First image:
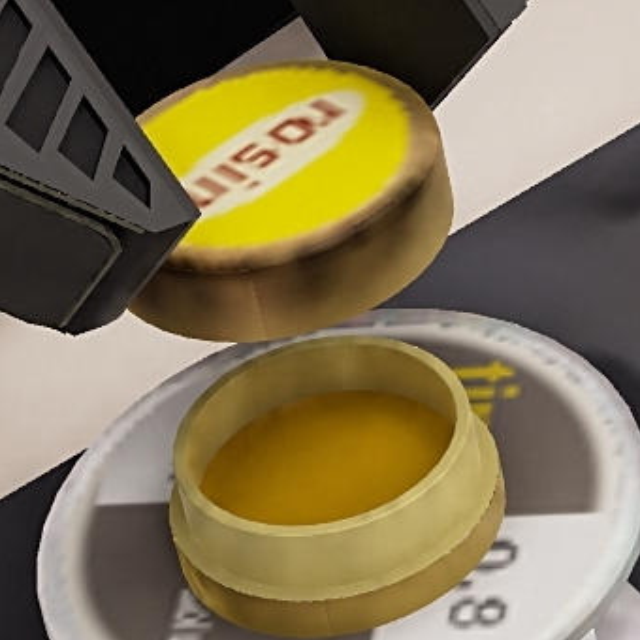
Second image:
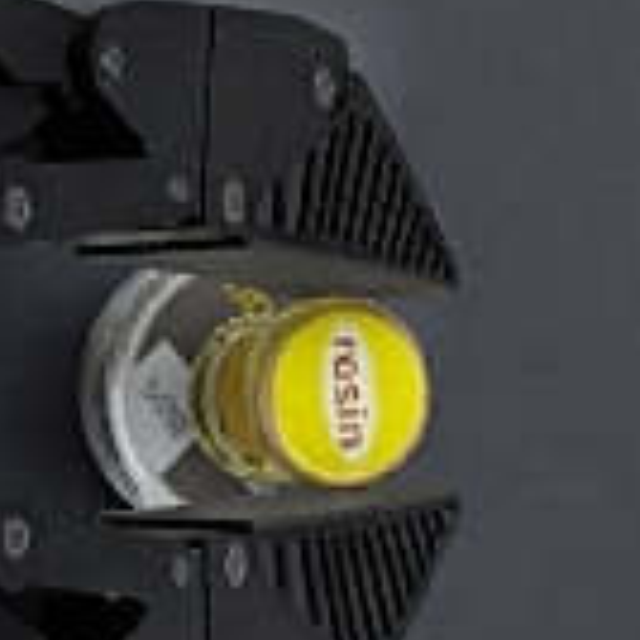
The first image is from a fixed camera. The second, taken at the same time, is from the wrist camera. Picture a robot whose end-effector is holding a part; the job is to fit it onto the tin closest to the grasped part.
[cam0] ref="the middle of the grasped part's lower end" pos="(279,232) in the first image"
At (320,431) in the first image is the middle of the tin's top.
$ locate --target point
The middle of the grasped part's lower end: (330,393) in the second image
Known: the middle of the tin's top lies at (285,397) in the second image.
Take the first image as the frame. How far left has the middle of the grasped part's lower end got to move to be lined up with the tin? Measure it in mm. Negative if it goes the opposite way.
0.5

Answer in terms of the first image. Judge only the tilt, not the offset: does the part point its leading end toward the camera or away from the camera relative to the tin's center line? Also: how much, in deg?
toward, 1.8 degrees

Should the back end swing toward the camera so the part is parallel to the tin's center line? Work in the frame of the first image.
yes
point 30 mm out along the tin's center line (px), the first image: (255,161)
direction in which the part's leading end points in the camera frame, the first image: [0.22, 0.74, 0.64]
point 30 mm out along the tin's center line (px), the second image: (350,398)
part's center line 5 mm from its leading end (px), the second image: (341,393)
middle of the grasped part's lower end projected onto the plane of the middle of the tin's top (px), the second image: (284,393)
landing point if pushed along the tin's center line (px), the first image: (325,426)

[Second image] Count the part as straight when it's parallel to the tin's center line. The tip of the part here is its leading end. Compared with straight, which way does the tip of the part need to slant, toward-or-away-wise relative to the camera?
Toward the camera

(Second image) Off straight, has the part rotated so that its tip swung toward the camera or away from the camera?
Away from the camera
